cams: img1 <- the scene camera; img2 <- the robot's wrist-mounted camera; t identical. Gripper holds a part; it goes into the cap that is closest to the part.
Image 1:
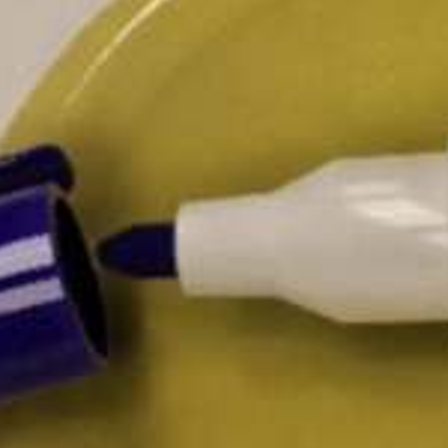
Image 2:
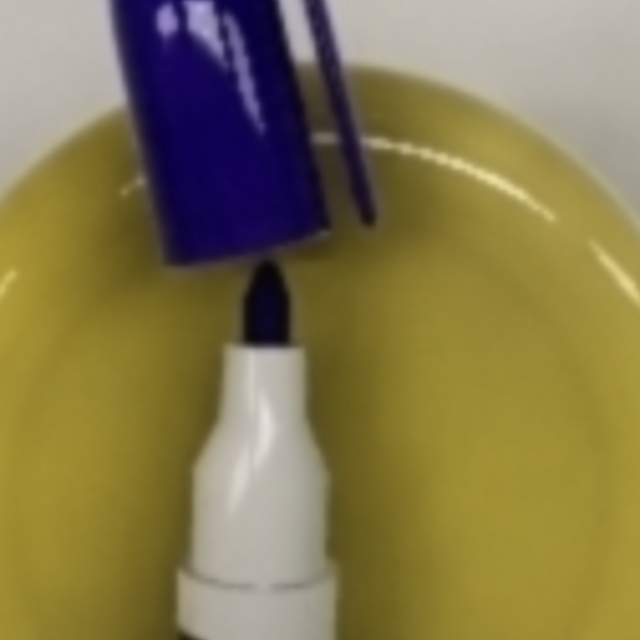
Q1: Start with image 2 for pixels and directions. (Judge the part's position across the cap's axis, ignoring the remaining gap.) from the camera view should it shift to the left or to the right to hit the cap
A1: to the left
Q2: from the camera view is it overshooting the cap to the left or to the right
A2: to the right
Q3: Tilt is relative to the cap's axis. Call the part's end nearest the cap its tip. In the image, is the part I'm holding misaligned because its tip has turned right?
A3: Yes
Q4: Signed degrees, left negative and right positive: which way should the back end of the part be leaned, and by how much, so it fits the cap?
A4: +15°
